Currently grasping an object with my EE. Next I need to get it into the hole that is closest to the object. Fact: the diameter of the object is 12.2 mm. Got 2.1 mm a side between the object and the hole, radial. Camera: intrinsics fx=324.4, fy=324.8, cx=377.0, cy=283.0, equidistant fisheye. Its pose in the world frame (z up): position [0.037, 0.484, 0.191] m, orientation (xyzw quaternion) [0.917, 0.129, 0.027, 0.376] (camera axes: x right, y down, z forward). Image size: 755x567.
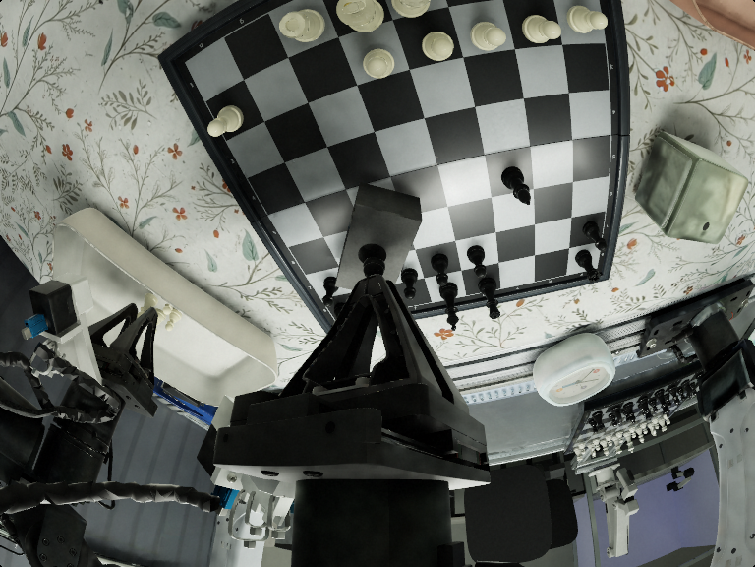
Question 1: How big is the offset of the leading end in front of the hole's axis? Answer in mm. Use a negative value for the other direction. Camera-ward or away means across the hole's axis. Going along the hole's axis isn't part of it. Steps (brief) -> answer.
Leading end at x=374, y=264, hole at x=372, y=255
Gap along the axis ≈ 7.7 mm
Pushed straight in, it lands at x=375, y=255
Its miss has a component of 0.0 px away from the viewer
Scale that way ≈ 1.35 px/mm
Offset = 0.0 / 1.35 = 0.0 mm
So: 0.0
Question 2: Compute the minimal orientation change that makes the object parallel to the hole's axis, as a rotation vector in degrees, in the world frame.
[-10, 1, 0]
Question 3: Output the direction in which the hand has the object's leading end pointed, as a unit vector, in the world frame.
[0.02, 0.17, -0.99]
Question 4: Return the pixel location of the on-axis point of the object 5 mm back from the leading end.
x=373, y=271
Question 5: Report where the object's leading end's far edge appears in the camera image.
x=373, y=271
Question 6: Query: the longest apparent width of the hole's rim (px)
29 px
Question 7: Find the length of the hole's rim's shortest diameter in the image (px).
22 px
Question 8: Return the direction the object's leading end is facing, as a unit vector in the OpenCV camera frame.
[0.11, -0.80, 0.59]
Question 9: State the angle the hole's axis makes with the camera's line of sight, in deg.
39 degrees
